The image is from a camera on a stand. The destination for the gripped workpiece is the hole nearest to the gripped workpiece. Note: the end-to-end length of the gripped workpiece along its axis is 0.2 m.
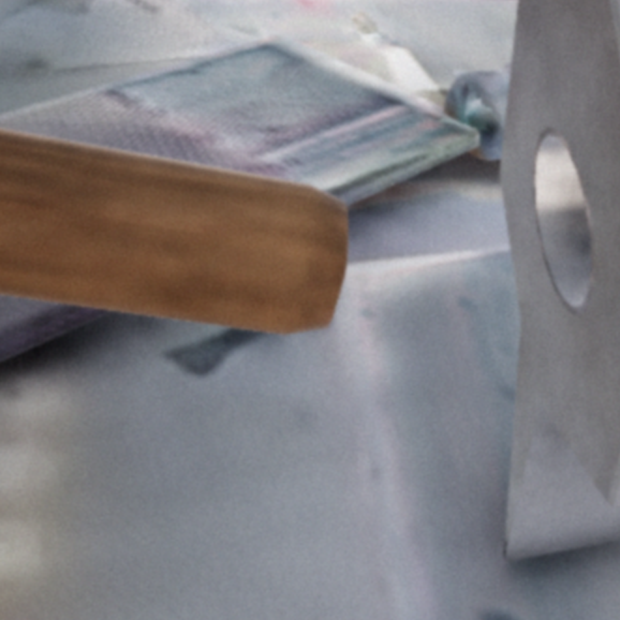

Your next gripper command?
Swing the gripped workpiece's tail end 15 deg down in the image and 4 deg away from the camera, pivoting on its leading end. Shift the gripped workpiece 3 mm up in the image and 13 mm towards the camera. Then guide it straight in.
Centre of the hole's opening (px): (560, 219)
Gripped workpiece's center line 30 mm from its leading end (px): (60, 219)
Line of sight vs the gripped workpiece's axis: 82 deg
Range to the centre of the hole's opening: 11.4 cm
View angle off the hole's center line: 74 deg
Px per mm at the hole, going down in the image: 8.6
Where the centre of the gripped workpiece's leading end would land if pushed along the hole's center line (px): (535, 248)
